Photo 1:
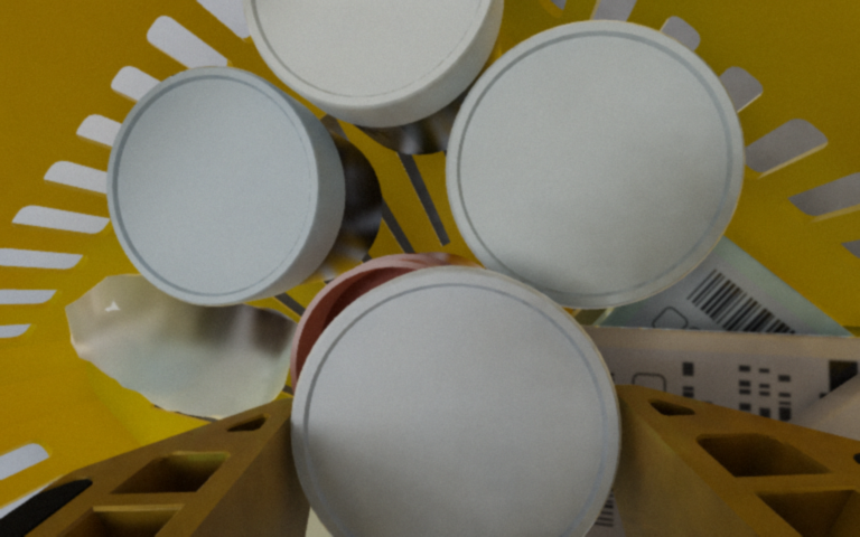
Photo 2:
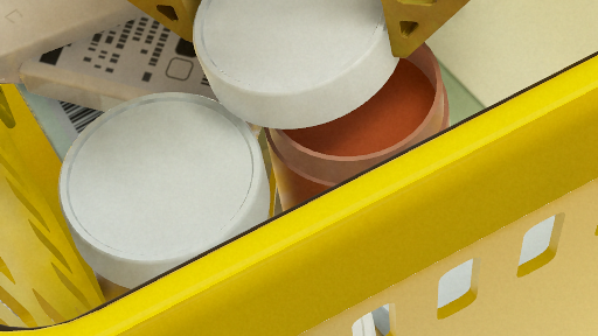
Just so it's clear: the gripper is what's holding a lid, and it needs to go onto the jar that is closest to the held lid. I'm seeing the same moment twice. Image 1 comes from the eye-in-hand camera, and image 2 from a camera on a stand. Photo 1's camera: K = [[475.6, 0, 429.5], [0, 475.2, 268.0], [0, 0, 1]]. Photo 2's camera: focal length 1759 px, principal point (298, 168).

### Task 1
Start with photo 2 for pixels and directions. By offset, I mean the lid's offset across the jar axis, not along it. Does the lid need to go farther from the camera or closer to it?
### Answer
Closer to the camera, by 9.4 mm.
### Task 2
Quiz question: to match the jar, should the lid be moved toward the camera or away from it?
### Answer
Toward it
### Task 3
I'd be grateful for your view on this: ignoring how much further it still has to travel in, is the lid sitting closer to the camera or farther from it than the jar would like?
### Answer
farther
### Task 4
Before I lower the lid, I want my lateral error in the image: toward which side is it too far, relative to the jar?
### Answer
The left.
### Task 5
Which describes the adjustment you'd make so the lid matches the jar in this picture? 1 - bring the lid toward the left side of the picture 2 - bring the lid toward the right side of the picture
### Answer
2
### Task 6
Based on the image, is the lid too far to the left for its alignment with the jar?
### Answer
Yes
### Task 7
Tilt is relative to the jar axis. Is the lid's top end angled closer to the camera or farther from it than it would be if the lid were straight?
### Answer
It's angled farther from the camera.
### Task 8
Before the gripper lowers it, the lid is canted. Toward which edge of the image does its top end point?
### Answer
Left
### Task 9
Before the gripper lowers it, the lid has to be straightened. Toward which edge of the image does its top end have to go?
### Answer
Right
